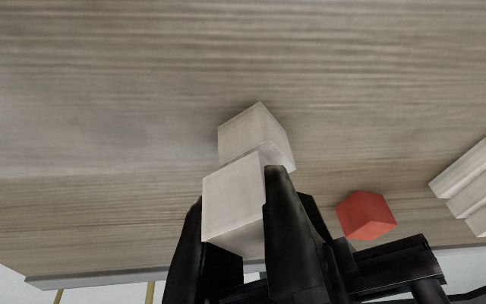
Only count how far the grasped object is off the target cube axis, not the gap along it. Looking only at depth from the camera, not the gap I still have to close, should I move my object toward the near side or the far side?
Toward the far side.

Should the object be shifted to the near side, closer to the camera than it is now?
No

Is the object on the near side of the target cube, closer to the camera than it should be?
Yes

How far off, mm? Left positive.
6.0 mm

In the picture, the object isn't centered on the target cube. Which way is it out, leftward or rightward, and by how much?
Leftward, 6.0 mm

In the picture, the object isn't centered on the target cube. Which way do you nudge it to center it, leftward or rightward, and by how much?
Rightward, 6.0 mm
